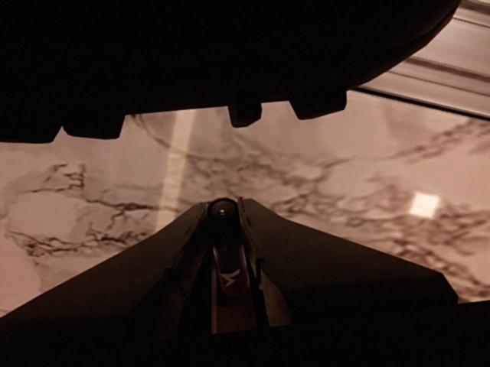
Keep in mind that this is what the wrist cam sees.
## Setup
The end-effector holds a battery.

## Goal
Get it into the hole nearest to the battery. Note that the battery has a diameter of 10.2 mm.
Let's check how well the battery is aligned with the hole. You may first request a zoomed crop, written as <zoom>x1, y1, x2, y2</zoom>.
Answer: <zoom>180, 220, 280, 320</zoom>
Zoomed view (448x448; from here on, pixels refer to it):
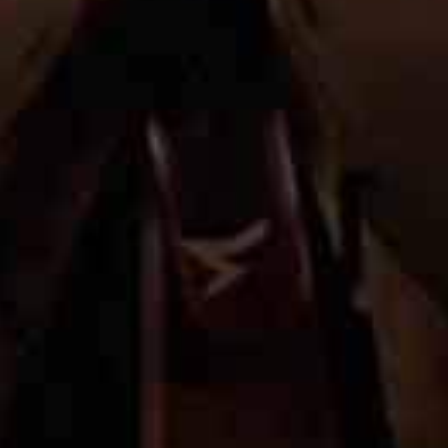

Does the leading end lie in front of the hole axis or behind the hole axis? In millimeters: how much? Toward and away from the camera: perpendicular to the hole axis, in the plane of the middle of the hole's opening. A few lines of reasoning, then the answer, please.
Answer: Leading end at (248, 294), hole at (210, 322)
Gap along the axis ≈ 0.1 mm
Pushed straight in, it lands at (248, 295)
Its miss has a component of 17.3 px away from the viewer
Scale that way ≈ 10.51 px/mm
Offset = 17.3 / 10.51 = 1.6 mm
So: Behind, 1.6 mm

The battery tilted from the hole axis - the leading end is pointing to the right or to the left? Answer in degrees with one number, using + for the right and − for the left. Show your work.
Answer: Leading end at (248, 294)
30 mm back along its center line: (212, 74)
If it were straight, that would be at (203, 72)
The difference has a component of 7.9 px to the right
At about 13.91 px/mm, that's 7.9 / 13.91 = 0.6 mm
Its tail end leans asin(0.6 / 30) = 1° that way, so its leading end points to the left
So: -1

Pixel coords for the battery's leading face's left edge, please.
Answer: (188, 308)

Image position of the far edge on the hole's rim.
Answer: (197, 261)

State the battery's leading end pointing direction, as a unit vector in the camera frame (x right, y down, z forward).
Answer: [0.07, 0.71, 0.70]

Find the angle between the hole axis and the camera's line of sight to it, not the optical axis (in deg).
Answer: 31°
